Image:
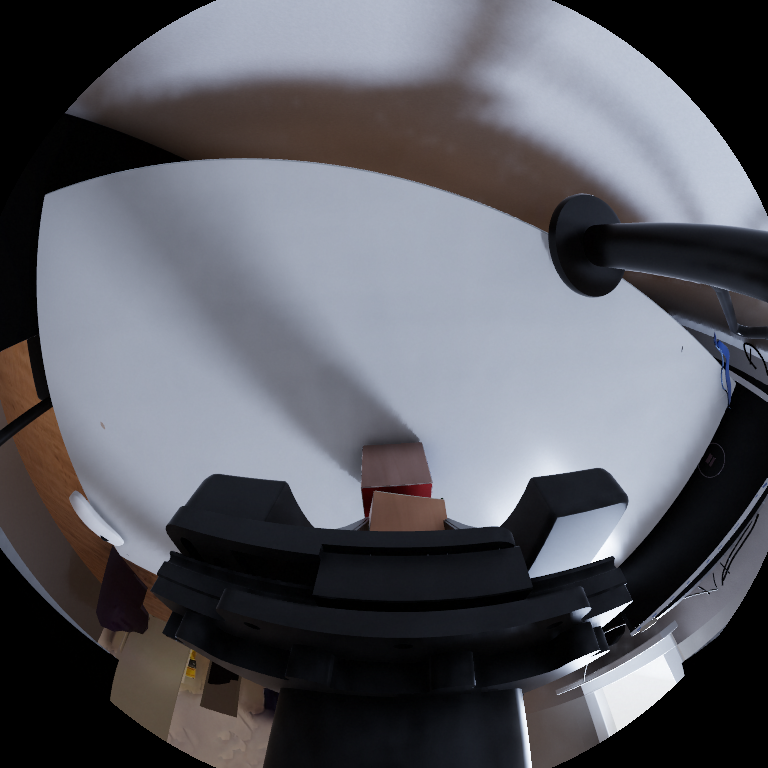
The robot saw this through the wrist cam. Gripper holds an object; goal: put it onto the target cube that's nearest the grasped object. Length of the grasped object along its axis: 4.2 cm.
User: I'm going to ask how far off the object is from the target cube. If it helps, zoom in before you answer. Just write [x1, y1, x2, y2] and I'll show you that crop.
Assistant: [310, 430, 480, 600]
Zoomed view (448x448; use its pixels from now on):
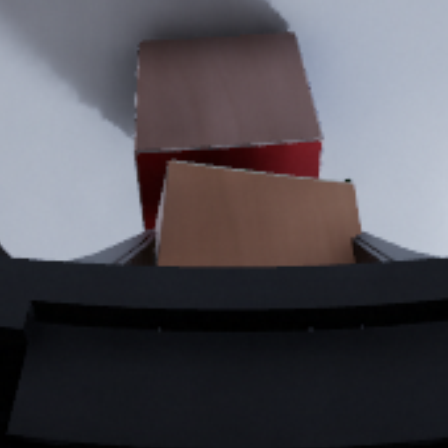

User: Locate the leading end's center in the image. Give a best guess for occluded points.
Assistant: (245,228)

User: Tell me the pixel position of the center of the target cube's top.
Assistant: (230,209)

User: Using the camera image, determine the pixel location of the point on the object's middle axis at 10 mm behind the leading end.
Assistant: (245,263)

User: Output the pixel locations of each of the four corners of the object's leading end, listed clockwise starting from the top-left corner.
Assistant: (169,154), (355,177), (308,287), (146,268)

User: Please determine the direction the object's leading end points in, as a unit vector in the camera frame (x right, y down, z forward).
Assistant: [0.05, -0.39, 0.92]

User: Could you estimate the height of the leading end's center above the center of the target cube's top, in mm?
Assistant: 6 mm

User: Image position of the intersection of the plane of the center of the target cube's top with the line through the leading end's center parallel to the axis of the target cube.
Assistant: (242,207)

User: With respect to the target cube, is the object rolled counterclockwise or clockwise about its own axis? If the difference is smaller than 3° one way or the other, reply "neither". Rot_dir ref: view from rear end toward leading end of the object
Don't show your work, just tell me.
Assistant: Clockwise

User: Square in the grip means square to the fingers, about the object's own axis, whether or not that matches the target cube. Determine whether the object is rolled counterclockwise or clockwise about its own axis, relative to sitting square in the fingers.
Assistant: Clockwise

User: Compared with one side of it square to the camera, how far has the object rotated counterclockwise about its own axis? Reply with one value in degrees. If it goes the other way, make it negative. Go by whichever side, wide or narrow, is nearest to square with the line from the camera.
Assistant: -11.4

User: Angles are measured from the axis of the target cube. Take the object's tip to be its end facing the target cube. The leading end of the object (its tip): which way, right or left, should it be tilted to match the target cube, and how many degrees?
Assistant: Left, 5.0°

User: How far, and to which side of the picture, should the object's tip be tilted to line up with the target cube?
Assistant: 5.0° to the left

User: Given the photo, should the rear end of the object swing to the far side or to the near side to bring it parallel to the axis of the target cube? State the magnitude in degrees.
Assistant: Far side, 0.6°

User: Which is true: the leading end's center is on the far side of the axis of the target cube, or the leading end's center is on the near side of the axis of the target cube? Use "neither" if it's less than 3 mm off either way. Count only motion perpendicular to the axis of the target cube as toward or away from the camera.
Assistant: neither

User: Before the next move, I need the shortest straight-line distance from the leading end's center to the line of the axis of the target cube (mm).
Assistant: 3 mm

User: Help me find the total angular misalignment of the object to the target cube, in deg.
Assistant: 5.0°
